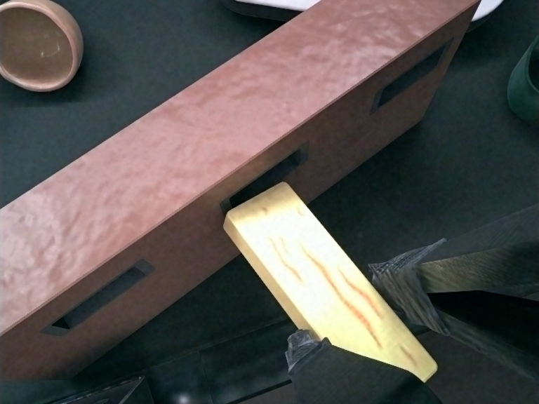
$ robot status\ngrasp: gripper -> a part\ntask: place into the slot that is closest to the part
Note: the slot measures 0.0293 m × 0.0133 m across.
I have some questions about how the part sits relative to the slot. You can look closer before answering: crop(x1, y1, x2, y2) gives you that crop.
crop(150, 60, 470, 380)
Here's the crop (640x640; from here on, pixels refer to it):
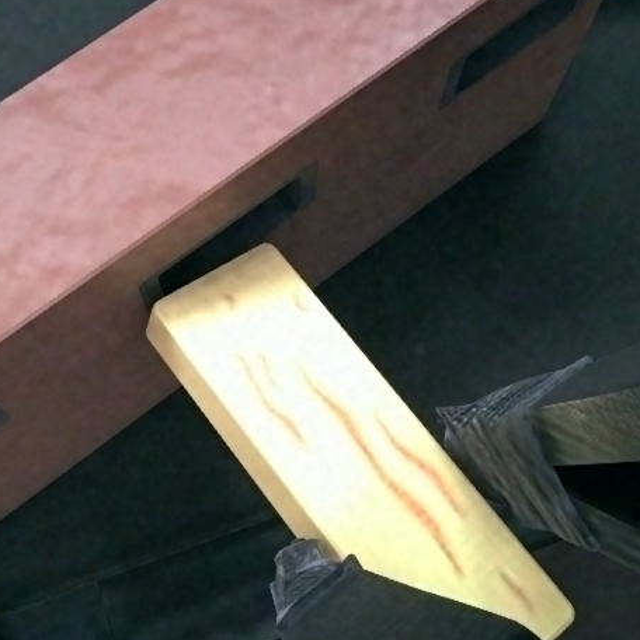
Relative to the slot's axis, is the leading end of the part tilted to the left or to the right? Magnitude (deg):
0°
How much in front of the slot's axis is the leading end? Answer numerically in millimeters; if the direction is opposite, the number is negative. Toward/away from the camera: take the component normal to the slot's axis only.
-0.4
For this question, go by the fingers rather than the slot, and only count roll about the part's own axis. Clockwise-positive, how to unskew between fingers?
-11°
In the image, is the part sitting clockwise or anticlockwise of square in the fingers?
clockwise
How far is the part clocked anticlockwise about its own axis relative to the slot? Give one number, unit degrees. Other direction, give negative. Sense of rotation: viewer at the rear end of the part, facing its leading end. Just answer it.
-19
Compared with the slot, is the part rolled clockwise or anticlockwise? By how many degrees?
19° clockwise
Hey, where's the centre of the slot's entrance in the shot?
[232, 240]
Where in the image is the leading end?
[205, 284]
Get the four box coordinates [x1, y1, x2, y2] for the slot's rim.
[157, 174, 301, 303]
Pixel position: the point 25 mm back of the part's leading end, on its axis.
[297, 400]
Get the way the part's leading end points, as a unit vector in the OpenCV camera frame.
[-0.60, -0.74, 0.30]
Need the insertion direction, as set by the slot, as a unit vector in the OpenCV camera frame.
[-0.60, -0.74, 0.29]
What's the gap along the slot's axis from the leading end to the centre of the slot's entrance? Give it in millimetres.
2.9 mm
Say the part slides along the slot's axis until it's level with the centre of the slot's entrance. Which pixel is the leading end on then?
[195, 271]
